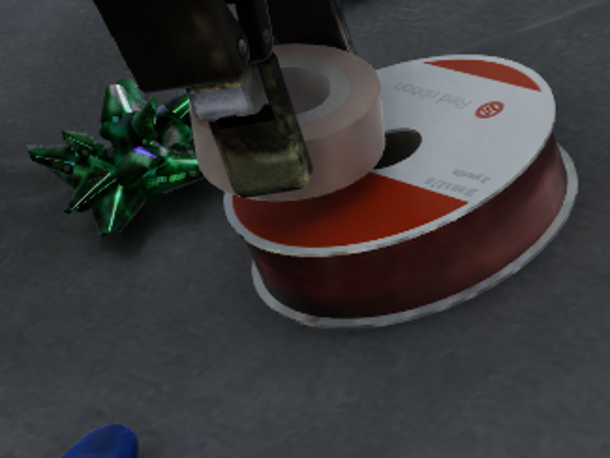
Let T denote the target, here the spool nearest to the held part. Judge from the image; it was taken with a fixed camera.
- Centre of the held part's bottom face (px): [291, 149]
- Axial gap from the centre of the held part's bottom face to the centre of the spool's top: 9 mm
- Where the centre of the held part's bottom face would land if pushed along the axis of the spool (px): [302, 176]
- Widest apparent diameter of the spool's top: 348 px
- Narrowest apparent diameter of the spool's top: 164 px
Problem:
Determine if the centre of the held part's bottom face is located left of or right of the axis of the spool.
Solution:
Left
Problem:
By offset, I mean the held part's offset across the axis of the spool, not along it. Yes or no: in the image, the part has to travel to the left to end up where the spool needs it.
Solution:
No
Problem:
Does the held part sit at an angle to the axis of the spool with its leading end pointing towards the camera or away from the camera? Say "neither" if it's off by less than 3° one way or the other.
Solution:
Away
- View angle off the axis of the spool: 62°
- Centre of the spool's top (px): [387, 147]
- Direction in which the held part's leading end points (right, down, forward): [0.06, 0.82, 0.58]
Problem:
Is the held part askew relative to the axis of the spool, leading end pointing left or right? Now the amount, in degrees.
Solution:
13° left
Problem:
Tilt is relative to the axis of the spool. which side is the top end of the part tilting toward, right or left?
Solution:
right
